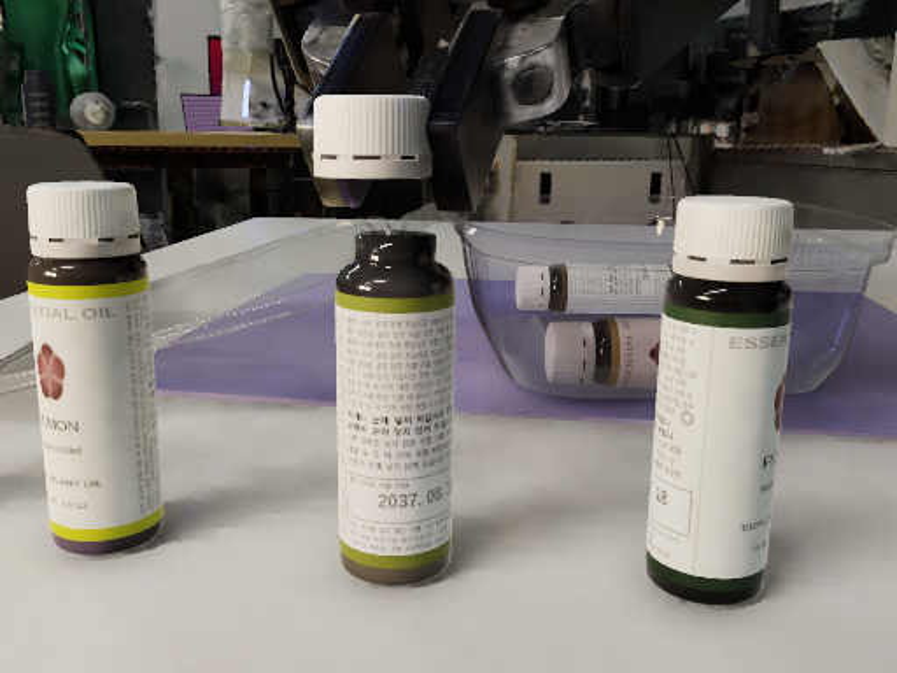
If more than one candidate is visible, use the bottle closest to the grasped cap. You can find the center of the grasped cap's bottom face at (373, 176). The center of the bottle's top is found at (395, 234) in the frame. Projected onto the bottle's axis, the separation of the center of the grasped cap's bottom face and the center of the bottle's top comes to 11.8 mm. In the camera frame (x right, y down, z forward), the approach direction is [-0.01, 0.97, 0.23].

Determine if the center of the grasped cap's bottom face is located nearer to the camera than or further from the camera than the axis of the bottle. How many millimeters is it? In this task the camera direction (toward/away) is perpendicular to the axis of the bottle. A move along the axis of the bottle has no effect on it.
Hard to tell from this view: probably between 12 mm nearer and 1 mm further. A closer look or another angle would help.
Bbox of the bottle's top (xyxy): [354, 230, 436, 239]
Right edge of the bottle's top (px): (436, 234)
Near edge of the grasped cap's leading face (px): (372, 179)
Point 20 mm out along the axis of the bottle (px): (395, 130)
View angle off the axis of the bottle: 83 degrees
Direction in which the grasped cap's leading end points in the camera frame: [0.00, 0.97, 0.22]
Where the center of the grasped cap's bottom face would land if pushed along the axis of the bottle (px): (373, 240)
